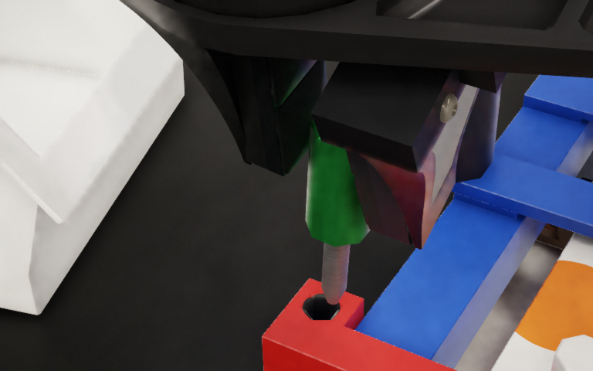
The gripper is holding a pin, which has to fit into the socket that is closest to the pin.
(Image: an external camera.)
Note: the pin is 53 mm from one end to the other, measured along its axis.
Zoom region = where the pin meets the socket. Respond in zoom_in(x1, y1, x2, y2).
zoom_in(230, 161, 440, 371)
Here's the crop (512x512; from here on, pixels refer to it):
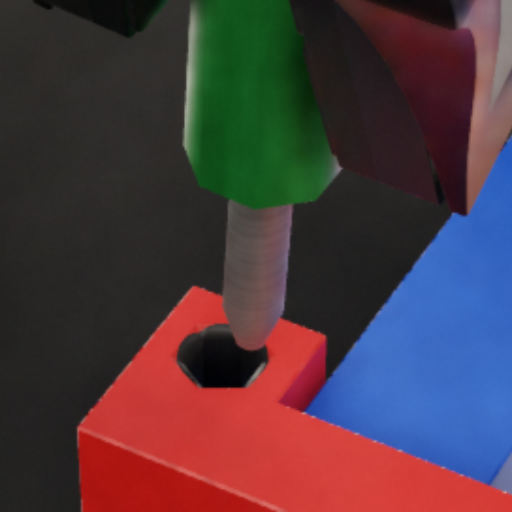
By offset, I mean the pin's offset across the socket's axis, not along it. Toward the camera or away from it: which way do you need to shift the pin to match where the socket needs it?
Away
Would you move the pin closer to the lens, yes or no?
No
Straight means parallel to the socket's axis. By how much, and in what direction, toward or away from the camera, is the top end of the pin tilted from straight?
2° toward the camera
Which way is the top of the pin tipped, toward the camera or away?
toward
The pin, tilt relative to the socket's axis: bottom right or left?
Left
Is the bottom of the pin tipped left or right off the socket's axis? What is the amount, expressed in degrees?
3° left
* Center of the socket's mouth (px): [223, 355]
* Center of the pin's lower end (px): [250, 341]
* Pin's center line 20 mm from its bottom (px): [261, 192]
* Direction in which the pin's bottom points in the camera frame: [-0.03, 0.76, 0.64]
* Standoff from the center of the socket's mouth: 10 mm
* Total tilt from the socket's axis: 3°
